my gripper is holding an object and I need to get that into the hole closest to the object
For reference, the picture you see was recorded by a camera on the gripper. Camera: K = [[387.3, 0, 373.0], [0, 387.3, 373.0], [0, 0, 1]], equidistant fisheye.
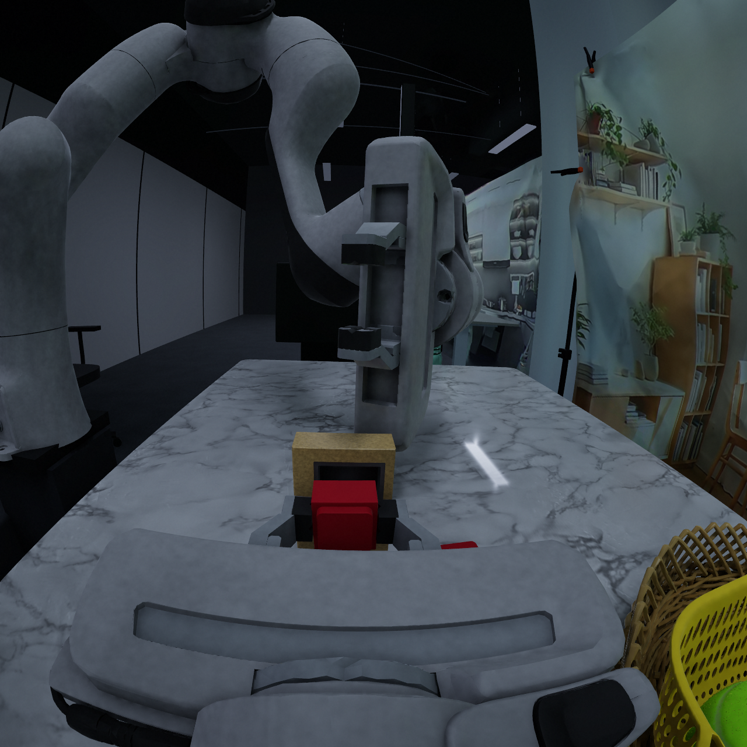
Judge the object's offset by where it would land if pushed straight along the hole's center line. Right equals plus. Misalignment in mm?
-2.4 mm
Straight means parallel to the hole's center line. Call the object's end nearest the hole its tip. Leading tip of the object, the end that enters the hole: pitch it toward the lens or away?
Away
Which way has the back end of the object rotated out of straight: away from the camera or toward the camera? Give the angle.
Away from the camera, 4°
